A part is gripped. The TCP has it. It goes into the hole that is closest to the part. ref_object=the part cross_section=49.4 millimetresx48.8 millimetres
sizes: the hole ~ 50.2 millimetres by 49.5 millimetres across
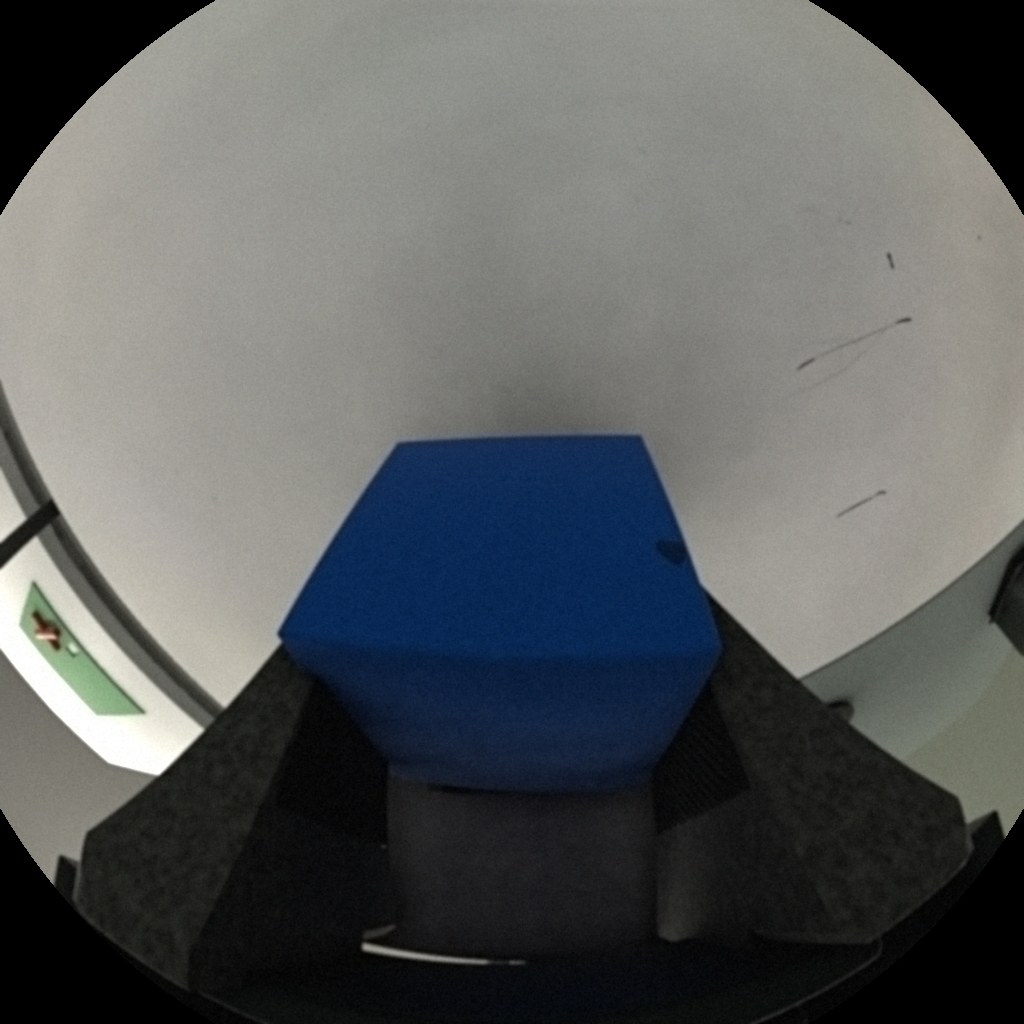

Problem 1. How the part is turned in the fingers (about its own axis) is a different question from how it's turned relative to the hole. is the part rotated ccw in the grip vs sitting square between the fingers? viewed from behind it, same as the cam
no

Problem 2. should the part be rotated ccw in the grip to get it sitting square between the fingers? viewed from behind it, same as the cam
yes

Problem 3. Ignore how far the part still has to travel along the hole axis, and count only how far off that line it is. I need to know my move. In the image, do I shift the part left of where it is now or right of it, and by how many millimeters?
Right of it, 2.1 mm

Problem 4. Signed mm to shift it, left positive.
-2.1 mm

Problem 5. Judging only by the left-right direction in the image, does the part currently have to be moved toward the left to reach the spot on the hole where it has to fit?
No

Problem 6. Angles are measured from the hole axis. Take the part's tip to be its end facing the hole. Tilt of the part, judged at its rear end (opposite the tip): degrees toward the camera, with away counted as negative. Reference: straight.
6°

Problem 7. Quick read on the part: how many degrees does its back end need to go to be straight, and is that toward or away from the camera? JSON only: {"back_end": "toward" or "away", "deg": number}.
{"back_end": "away", "deg": 6}

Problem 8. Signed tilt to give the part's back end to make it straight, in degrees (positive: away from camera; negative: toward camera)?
+6°

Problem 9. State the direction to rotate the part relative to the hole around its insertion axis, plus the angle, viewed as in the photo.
counterclockwise, 4°

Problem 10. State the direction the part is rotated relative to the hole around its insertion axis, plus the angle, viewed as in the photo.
clockwise, 4°

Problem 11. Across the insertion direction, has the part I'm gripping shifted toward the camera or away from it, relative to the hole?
It has shifted toward the camera.

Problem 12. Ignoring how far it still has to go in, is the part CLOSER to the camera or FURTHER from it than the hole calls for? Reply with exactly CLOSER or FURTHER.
CLOSER
